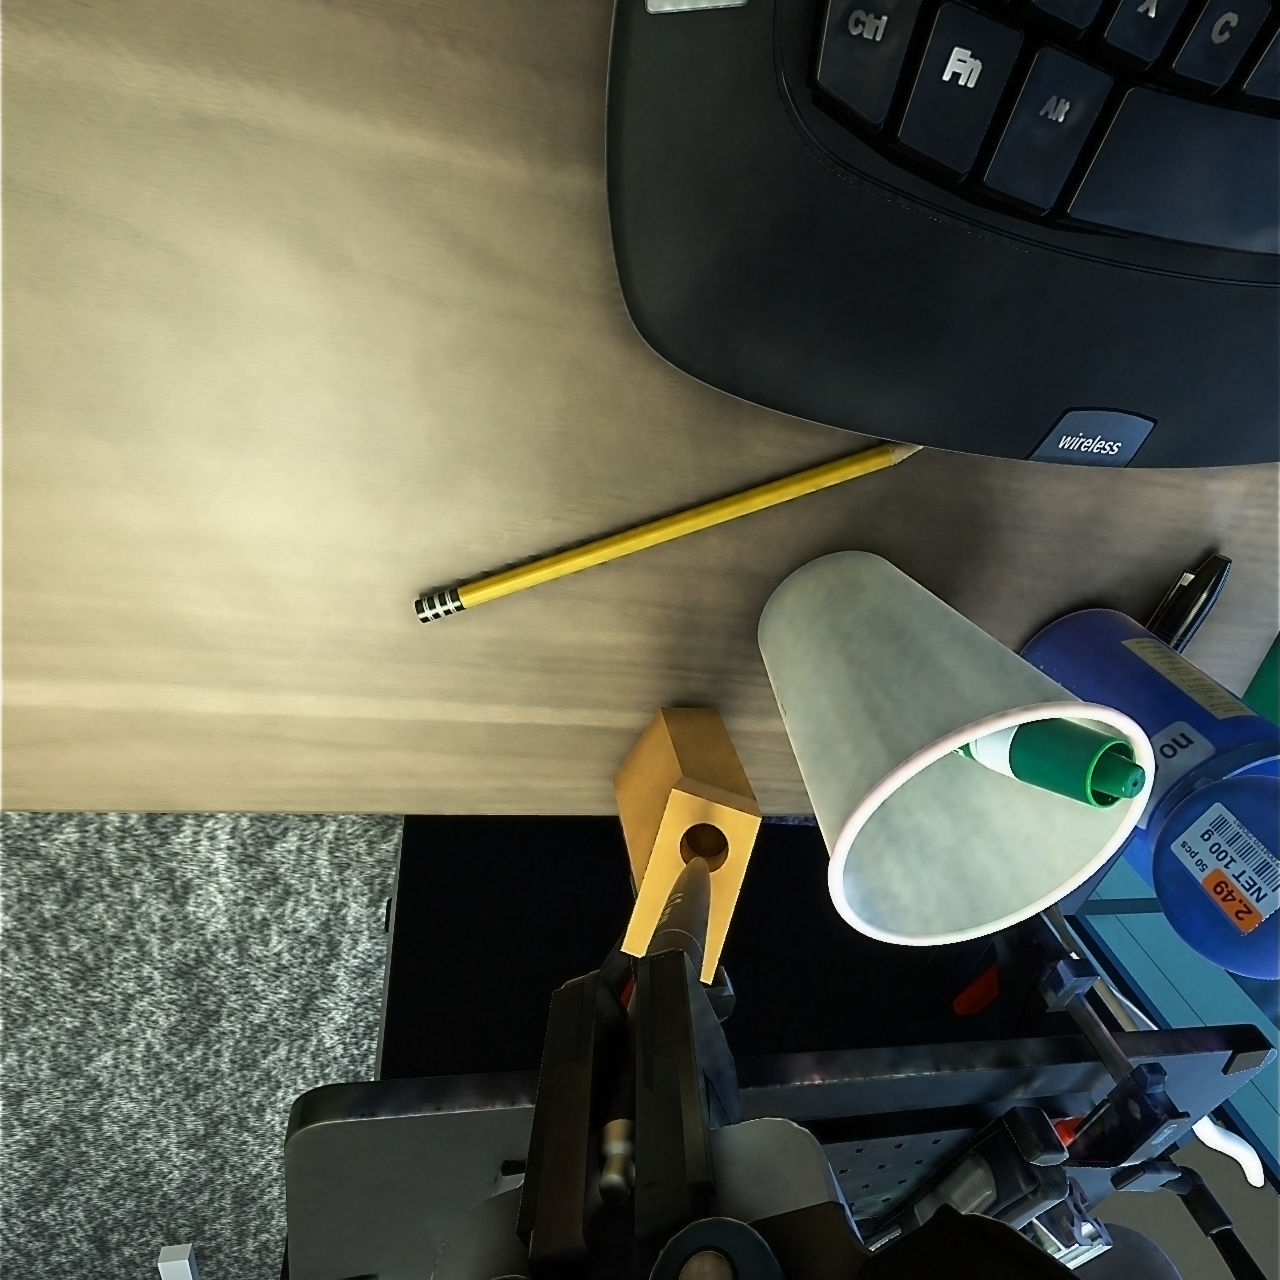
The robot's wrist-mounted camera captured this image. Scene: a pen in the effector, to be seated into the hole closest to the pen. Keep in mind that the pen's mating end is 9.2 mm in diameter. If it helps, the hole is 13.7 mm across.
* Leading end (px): [698, 866]
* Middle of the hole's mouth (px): [704, 848]
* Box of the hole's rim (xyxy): [679, 823, 728, 873]
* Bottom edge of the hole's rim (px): [704, 873]
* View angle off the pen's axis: 14.0°

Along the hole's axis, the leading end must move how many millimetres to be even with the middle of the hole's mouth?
Hard to tell from nearly end-on: roughly 0 to 9 mm. A look from the side would settle it.
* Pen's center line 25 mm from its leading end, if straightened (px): [693, 885]
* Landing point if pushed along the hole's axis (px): [698, 865]

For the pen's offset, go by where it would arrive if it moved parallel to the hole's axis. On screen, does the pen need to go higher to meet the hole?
Yes

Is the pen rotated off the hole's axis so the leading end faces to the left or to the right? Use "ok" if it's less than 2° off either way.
ok

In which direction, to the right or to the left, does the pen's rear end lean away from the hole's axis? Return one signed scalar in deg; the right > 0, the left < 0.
-1.0

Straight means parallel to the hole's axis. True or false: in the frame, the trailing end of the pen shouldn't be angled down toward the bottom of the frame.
True

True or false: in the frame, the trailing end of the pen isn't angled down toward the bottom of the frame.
False
